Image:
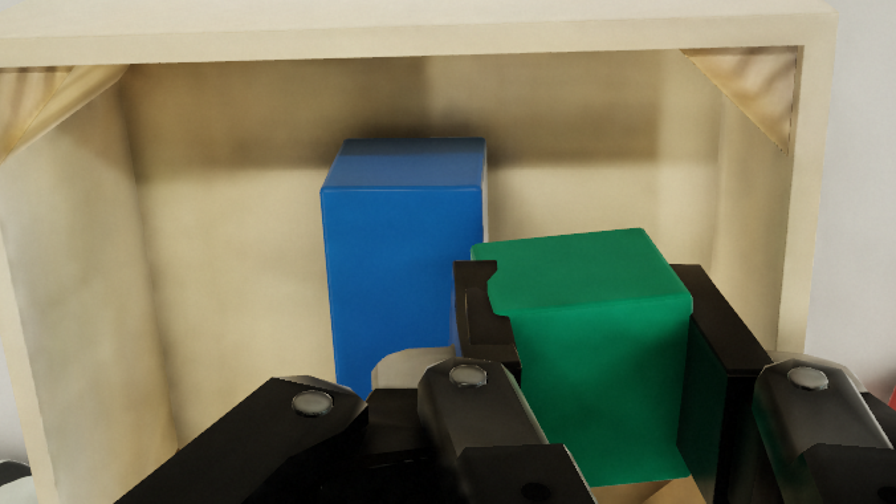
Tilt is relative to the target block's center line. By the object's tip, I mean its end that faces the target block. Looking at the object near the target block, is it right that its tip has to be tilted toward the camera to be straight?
Yes
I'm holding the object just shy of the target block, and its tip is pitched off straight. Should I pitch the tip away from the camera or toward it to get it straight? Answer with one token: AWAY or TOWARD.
TOWARD
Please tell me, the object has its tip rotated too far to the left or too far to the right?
Too far to the left.
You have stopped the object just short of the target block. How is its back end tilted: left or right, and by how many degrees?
Right, 9°
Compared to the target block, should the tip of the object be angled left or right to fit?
Right.
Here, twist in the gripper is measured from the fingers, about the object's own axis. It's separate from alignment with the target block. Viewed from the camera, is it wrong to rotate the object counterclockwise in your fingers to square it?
Yes
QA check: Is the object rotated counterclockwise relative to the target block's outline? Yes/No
Yes
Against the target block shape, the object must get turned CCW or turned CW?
CW
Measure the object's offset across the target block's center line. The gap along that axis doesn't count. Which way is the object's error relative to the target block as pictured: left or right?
Right
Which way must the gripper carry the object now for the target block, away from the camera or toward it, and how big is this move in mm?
Away from the camera, 15 mm.
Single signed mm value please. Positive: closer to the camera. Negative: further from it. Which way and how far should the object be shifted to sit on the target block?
-15
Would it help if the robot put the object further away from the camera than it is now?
Yes
